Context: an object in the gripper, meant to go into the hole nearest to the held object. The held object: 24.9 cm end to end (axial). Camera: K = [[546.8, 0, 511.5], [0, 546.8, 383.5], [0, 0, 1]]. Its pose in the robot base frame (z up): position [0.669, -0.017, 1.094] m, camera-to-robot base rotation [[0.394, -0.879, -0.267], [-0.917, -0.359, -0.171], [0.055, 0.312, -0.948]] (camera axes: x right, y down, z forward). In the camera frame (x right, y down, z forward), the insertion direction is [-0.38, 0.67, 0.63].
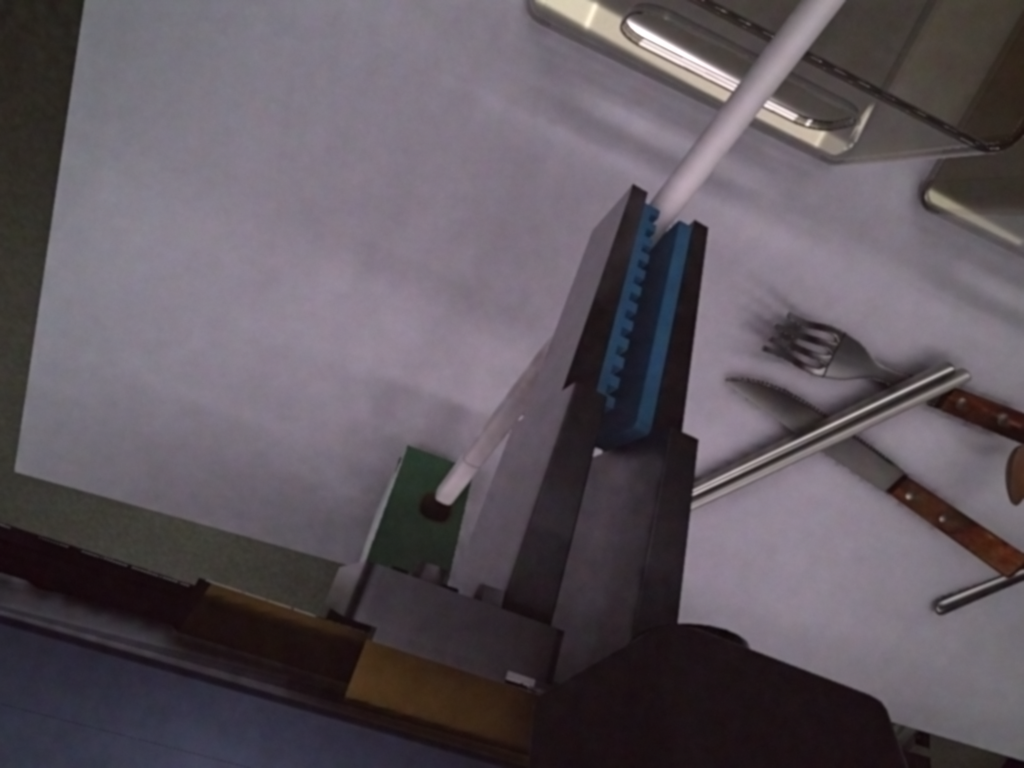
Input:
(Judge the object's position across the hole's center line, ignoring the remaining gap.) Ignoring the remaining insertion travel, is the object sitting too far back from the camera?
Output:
No.

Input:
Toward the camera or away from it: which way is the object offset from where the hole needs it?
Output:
Toward

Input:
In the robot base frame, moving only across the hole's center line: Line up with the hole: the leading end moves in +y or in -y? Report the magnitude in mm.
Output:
-y, 0.3 mm

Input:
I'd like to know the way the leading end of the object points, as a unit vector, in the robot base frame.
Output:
[-0.89, 0.08, -0.45]

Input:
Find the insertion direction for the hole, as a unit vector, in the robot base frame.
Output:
[-0.91, 0.00, -0.41]

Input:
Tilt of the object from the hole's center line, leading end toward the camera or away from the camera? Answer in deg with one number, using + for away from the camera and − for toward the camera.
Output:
1

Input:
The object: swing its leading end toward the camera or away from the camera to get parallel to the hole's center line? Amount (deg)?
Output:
toward, 1 degree

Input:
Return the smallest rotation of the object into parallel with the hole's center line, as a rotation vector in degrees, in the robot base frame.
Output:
[-2, 2, 4]

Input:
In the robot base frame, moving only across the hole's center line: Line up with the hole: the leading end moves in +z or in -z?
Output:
-z

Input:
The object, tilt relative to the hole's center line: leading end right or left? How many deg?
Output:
left, 5 degrees

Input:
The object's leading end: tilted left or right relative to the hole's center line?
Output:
left

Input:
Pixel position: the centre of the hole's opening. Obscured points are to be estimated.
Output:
(435, 507)

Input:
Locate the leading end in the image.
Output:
(444, 496)

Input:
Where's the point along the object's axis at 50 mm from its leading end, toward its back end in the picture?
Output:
(505, 416)

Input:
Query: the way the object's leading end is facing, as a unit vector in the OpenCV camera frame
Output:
[-0.45, 0.62, 0.65]

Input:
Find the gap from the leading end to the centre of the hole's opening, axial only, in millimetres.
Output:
15.0 mm

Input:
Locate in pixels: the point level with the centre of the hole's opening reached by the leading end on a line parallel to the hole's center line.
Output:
(432, 518)

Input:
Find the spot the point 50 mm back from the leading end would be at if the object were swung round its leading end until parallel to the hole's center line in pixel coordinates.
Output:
(494, 407)
